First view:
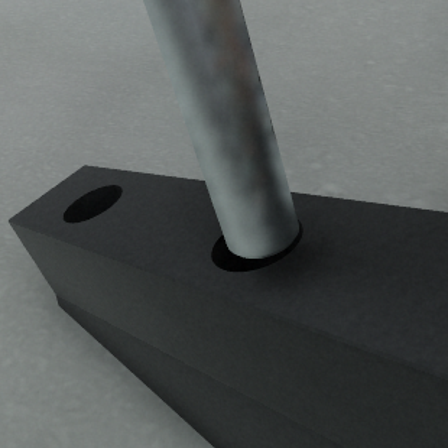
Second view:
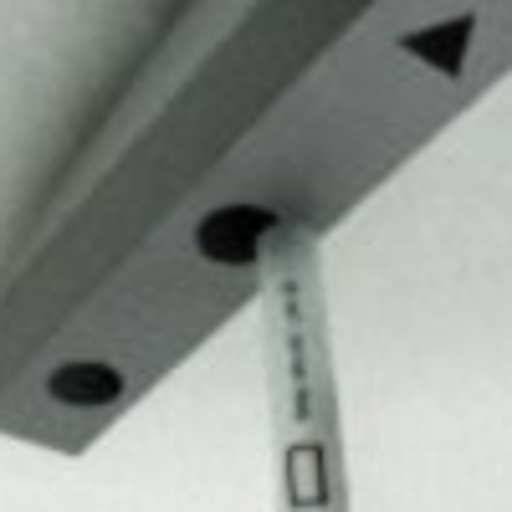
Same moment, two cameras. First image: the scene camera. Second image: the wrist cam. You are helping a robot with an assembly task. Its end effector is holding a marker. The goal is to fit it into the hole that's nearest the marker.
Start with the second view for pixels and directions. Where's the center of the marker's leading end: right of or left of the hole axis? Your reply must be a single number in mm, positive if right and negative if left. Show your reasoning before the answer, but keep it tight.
Leading end at (286, 241), hole at (239, 235)
Gap along the axis ≈ 4.9 mm
Pushed straight in, it lands at (283, 220)
Its miss has a component of 45.9 px right
Scale that way ≈ 5.7 px/mm
Offset = 45.9 / 5.7 = 8.1 mm
=> 8.1

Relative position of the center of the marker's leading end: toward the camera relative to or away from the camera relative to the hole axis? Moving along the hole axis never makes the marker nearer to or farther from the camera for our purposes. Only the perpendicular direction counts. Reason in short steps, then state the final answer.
The second view: leading end at (286, 241), hole at (239, 235)
The first view: leading end at (264, 240), hole at (255, 241)
Let g be the gap along the axis, d the offset away from the second view's camera, and s the offset to the right in the second view
s ≈ 8.1 mm
In the second view it looks 1.6 mm out along the axis: 0.74 g + 0.67 d - 0.02 s = 1.6
In the first view it looks 1.2 mm across the axis (right is positive): -0.98 d - 0.2 s = 1.2
Solving: g = 5.0 mm, d = -2.9 mm
=> Toward

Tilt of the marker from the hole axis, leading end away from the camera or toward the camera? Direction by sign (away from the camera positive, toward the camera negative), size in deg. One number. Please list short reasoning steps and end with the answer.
Leading end at (286, 241)
50 mm back along its center line: (311, 476)
If it were straight, that would be at (313, 489)
The difference has a component of 11.9 px toward the camera
At about 3.47 px/mm, that's 11.9 / 3.47 = 3.4 mm
Its tail end leans asin(3.4 / 50) = 4° that way, so its leading end points away from the camera
=> 4

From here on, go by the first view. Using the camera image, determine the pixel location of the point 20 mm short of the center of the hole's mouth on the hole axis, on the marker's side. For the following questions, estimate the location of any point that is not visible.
(212, 134)

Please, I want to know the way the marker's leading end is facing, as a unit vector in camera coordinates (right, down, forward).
[0.33, 0.81, 0.49]

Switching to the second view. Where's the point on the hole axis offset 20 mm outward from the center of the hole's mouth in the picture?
(247, 323)

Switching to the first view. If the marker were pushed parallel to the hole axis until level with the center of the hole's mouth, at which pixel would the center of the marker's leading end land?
(274, 265)

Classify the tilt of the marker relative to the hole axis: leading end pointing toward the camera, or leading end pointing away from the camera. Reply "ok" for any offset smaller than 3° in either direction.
ok
